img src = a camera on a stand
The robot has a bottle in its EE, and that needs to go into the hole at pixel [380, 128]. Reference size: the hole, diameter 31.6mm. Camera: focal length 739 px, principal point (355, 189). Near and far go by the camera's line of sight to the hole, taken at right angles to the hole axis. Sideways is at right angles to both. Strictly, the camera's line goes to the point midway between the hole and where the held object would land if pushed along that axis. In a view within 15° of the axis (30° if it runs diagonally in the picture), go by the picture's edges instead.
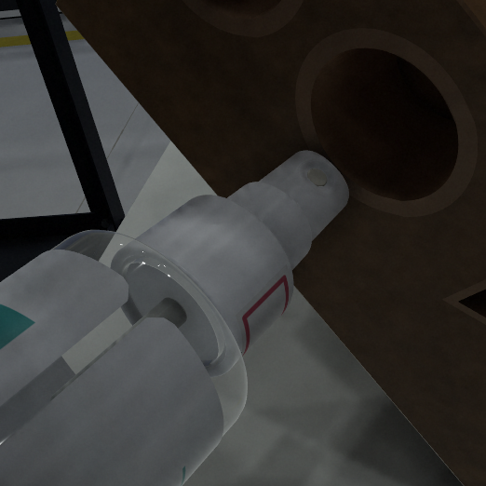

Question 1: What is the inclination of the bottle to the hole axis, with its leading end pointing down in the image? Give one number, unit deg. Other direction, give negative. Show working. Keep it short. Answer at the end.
Leading end at (320, 179)
50 mm back along its center line: (145, 336)
If it were straight, that would be at (146, 334)
The difference has a component of 0.8 px down in the image
At about 6.36 px/mm, that's 0.8 / 6.36 = 0.1 mm
Its tail end leans asin(0.1 / 50) = 0° that way
Final answer: 0
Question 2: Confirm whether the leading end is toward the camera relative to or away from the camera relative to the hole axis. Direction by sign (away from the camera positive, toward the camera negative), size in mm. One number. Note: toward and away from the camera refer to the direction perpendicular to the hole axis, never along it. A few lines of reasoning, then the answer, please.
Leading end at (320, 179), hole at (380, 128)
Gap along the axis ≈ 2.3 mm
Pushed straight in, it lands at (326, 174)
Its miss has a component of 71.3 px away from the camera
Scale that way ≈ 3.66 px/mm
Offset = 71.3 / 3.66 = 19.5 mm
Final answer: 19.5
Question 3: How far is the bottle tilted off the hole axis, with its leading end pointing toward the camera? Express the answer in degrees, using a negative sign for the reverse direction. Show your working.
Leading end at (320, 179)
50 mm back along its center line: (145, 336)
If it were straight, that would be at (146, 334)
The difference has a component of 2.1 px away from the camera
At about 2.89 px/mm, that's 2.1 / 2.89 = 0.7 mm
Its tail end leans asin(0.7 / 50) = 1° that way, so its leading end points toward the camera
Final answer: 1
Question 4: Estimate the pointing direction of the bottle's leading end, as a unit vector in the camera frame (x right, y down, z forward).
[0.52, -0.50, 0.69]
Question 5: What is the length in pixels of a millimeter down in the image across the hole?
5.3
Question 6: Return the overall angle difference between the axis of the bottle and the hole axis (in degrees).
1°
